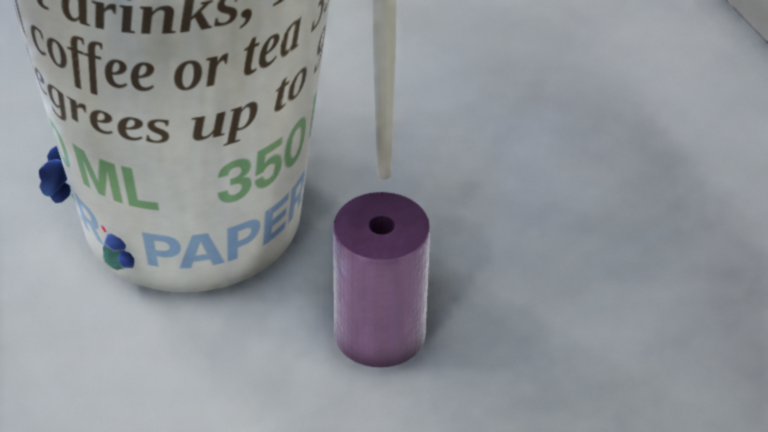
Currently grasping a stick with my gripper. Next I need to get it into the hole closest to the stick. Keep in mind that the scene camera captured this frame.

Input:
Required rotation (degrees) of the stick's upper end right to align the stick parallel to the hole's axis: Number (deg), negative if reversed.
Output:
1
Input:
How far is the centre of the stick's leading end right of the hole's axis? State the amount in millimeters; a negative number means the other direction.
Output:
0.4
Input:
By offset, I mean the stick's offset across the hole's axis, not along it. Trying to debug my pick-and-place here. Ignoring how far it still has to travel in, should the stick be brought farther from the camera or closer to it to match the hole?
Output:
Closer
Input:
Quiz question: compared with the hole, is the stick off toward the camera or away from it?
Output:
Away from it
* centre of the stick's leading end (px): (384, 175)
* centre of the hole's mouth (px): (381, 225)
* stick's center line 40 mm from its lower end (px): (384, 45)
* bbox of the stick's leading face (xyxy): [377, 170, 391, 180]
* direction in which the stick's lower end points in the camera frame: [0.00, 0.69, 0.72]
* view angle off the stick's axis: 45°
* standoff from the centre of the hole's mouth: 6.3 mm
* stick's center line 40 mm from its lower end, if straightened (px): (386, 43)
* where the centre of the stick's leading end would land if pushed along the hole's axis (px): (383, 195)
